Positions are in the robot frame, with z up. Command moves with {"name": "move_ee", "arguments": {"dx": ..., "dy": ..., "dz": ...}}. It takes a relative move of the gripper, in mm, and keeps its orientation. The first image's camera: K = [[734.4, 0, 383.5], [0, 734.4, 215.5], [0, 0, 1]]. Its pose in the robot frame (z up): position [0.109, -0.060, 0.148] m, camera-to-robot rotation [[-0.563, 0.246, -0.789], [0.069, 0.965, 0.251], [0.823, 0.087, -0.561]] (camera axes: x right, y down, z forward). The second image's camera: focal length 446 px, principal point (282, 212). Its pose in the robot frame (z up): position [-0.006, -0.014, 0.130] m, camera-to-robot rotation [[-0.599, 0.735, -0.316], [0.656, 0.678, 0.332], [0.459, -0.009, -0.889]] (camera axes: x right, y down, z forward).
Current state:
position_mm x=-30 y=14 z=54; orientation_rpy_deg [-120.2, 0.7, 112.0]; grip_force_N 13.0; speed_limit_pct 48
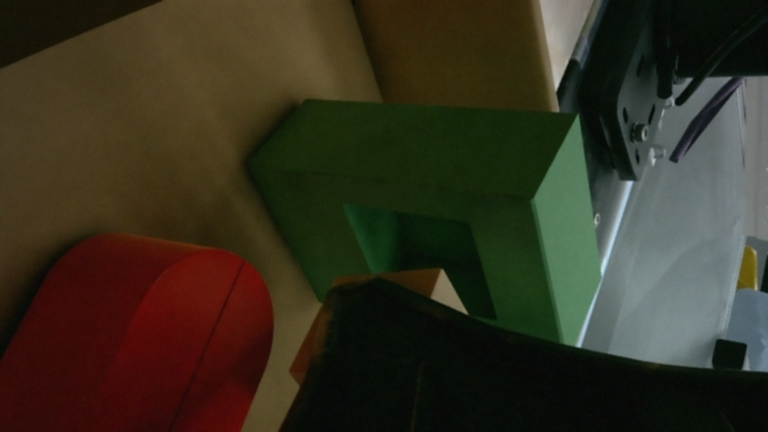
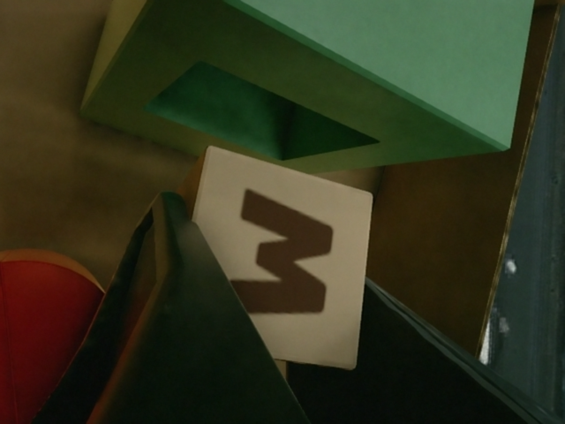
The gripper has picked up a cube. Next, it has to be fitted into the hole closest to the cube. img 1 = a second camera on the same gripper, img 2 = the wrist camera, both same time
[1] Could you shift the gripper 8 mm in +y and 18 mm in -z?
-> {"name": "move_ee", "arguments": {"dx": 0, "dy": 8, "dz": -18}}

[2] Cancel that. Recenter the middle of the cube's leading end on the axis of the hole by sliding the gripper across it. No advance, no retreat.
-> {"name": "move_ee", "arguments": {"dx": 2, "dy": -4, "dz": -2}}
